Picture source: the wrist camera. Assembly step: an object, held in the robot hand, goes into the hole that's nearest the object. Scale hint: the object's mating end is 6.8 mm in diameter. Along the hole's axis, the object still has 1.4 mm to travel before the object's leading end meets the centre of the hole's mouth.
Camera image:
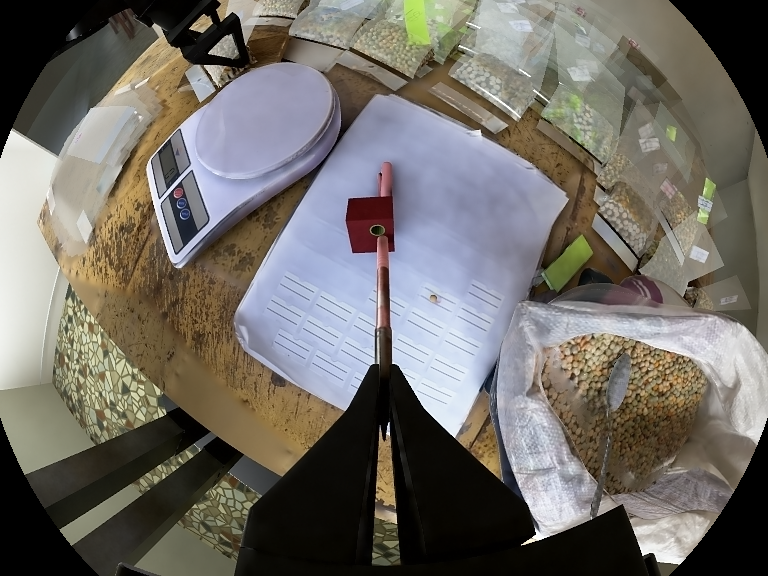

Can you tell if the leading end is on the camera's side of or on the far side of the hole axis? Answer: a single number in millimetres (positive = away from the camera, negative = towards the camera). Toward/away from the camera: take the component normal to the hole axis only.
6
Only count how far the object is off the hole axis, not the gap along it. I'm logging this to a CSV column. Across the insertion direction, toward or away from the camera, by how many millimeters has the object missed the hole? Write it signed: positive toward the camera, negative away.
-6
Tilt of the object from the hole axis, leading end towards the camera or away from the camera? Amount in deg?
away, 11 deg
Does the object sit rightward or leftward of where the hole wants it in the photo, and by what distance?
Rightward, 4 mm
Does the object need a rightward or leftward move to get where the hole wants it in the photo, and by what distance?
Leftward, 4 mm
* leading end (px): (382, 238)
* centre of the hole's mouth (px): (377, 230)
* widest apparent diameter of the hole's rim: 13 px
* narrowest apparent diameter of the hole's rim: 9 px
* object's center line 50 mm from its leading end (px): (383, 295)
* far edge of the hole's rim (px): (377, 234)
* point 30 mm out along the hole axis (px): (376, 267)
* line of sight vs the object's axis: 35 deg
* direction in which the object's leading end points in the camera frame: [-0.01, -0.71, 0.70]
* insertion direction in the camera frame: [0.00, -0.83, 0.55]
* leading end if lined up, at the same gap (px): (377, 231)
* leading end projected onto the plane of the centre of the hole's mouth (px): (382, 237)
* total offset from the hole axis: 7 mm
